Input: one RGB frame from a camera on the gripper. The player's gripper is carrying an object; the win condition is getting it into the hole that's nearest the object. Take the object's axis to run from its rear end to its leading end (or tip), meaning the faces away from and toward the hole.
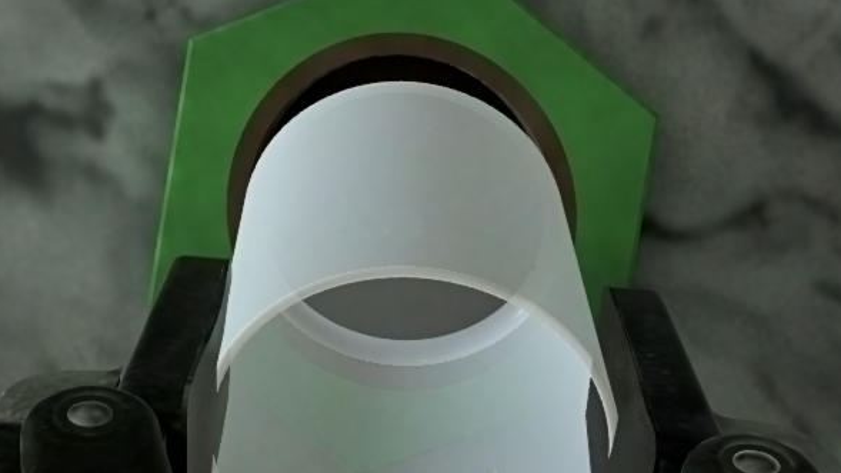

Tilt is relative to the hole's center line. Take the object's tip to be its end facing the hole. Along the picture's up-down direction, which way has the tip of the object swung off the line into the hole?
Upward
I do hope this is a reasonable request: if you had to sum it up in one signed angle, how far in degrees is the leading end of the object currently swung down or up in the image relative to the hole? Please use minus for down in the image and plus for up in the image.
+25°
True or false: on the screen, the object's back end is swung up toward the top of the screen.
False
